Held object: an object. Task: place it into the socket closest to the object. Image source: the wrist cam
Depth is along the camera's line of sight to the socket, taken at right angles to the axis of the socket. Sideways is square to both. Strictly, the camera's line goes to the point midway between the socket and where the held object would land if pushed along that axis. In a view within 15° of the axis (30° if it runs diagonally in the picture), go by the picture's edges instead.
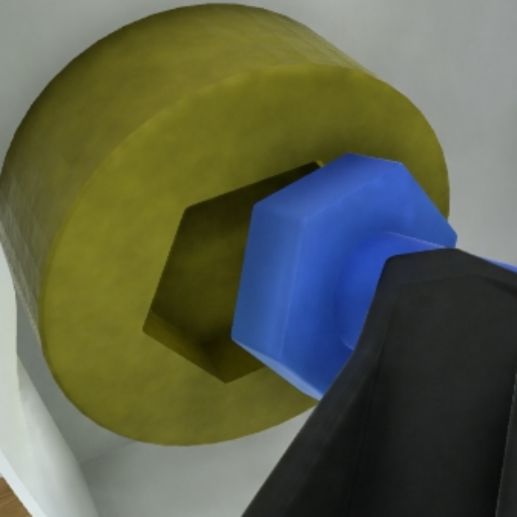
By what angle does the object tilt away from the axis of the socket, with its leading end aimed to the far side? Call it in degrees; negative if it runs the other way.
6
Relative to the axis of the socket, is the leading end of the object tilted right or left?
left
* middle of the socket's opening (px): (270, 278)
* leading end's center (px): (324, 274)
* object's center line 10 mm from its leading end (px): (360, 286)
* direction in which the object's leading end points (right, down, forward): [-0.69, -0.22, 0.69]
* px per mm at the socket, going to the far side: 3.5
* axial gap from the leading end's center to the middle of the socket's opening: 8.2 mm
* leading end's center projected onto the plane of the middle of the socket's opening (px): (305, 252)
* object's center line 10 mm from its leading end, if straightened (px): (350, 303)
